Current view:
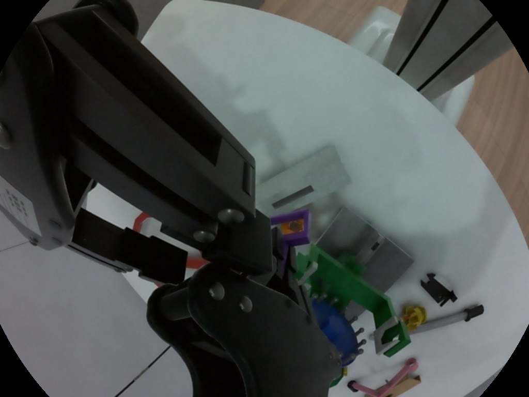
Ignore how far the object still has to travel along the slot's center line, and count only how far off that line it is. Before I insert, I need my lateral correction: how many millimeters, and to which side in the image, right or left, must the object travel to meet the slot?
6.1 mm, right

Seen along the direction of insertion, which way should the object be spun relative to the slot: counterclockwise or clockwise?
It should be spun counterclockwise.

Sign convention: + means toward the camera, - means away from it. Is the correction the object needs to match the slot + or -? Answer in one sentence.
The correction is -.
